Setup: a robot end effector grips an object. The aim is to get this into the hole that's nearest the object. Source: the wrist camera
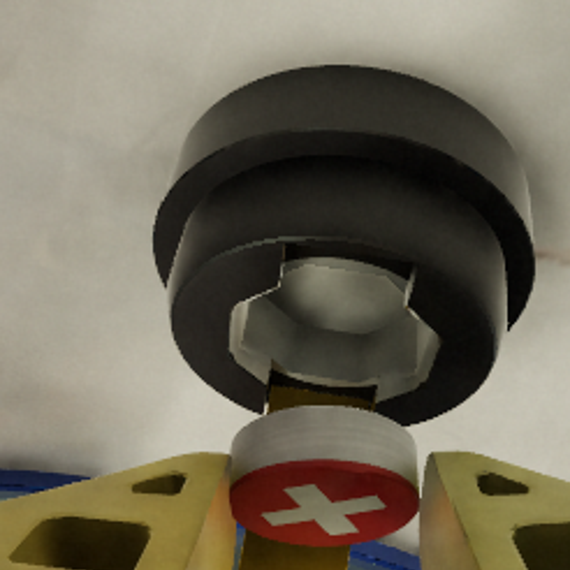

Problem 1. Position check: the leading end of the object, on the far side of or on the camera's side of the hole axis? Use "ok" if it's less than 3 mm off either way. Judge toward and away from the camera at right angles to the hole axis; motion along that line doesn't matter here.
Far side

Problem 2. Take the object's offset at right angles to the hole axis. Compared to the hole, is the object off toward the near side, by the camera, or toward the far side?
Toward the far side, 4.9 mm.
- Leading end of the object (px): (323, 451)
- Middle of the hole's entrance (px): (332, 341)
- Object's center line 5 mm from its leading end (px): (323, 488)
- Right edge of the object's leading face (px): (415, 453)
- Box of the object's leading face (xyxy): [231, 403, 416, 491]
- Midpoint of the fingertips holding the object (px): (323, 481)
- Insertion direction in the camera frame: [0.14, -0.61, 0.78]
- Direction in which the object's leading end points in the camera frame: [0.03, -0.62, 0.78]
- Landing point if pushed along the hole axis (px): (335, 364)
